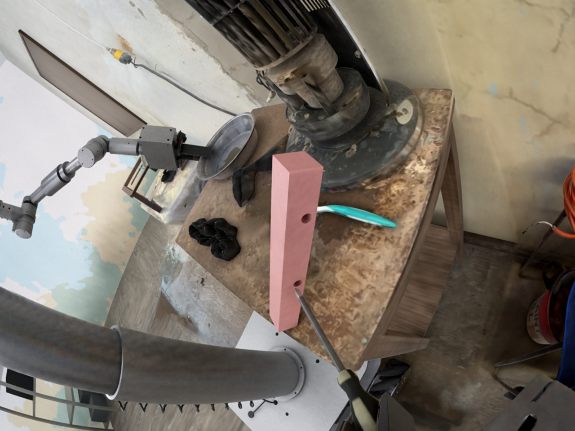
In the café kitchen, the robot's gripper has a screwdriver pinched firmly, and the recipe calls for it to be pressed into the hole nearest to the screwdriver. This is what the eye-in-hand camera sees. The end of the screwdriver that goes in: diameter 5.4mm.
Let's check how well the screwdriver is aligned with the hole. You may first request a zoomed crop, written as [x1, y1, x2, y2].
[250, 230, 350, 330]
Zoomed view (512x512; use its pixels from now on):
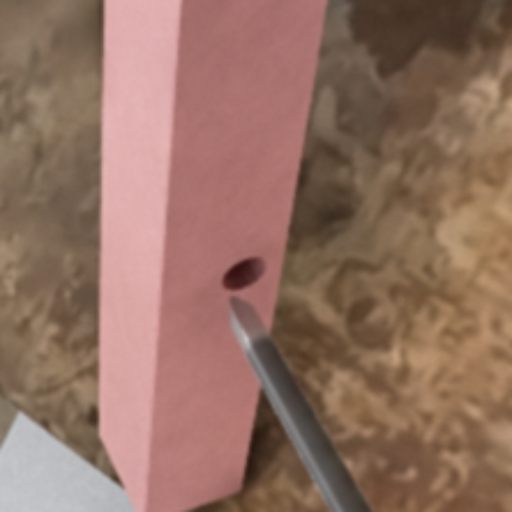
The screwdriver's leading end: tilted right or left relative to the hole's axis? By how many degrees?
1° right
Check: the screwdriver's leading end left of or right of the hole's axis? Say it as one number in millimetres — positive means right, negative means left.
-4.1
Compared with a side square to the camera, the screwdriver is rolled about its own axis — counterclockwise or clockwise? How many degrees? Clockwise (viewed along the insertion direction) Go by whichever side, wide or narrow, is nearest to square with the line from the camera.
Can't tell exactly from this view: somewhere between 37° clockwise and 2° clockwise. I'd look again from closer, or from another side.
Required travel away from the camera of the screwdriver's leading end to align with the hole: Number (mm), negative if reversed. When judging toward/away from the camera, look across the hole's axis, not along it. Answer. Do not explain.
5.4
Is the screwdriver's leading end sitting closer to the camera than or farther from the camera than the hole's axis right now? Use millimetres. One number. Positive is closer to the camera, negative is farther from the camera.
5.4
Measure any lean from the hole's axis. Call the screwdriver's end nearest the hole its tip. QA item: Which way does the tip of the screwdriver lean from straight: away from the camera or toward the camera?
The tip leans 13° away from the camera.
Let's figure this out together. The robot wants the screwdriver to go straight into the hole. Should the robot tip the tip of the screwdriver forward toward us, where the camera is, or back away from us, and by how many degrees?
Forward toward us, 13 degrees.
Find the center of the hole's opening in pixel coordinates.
[244, 274]
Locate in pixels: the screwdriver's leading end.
[231, 297]
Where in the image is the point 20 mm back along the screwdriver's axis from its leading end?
[274, 374]
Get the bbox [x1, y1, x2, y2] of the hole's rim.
[221, 257, 266, 290]
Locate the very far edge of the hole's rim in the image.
[250, 285]
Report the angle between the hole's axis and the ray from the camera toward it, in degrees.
59
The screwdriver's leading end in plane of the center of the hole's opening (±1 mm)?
no
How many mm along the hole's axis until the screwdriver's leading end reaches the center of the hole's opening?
6.2 mm
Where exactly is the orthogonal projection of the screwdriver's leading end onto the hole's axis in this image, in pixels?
[259, 299]
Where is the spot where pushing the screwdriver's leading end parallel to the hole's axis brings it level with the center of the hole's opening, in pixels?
[216, 271]
